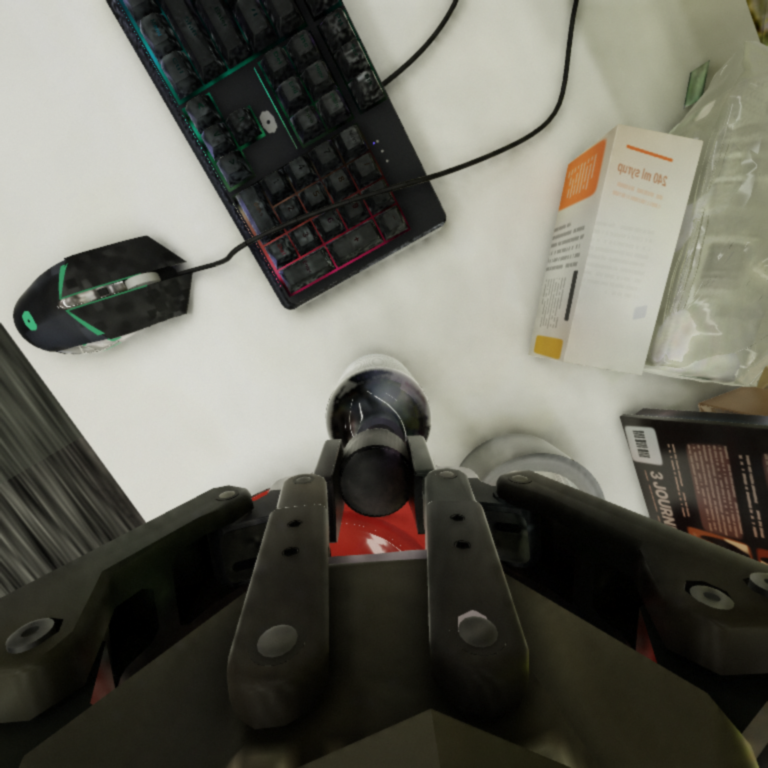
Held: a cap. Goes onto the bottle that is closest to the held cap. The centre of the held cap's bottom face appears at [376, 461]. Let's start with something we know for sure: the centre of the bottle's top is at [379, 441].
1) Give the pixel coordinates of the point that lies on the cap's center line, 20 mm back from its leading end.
[376, 481]
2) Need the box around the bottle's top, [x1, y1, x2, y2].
[355, 418, 403, 464]
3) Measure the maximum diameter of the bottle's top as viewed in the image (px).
49 px
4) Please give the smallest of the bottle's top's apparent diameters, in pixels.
46 px
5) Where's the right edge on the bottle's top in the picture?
[404, 440]
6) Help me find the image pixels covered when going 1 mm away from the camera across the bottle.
2.1
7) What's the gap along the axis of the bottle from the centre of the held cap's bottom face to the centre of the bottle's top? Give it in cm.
2.45 cm
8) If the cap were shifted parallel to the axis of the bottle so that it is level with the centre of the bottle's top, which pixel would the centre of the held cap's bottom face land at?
[375, 442]
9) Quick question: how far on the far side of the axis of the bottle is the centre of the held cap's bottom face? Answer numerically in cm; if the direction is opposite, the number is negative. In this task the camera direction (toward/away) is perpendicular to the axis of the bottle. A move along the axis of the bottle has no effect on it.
0.02
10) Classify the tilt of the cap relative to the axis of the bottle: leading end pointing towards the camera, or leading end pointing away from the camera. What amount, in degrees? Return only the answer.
Away, 0.7°
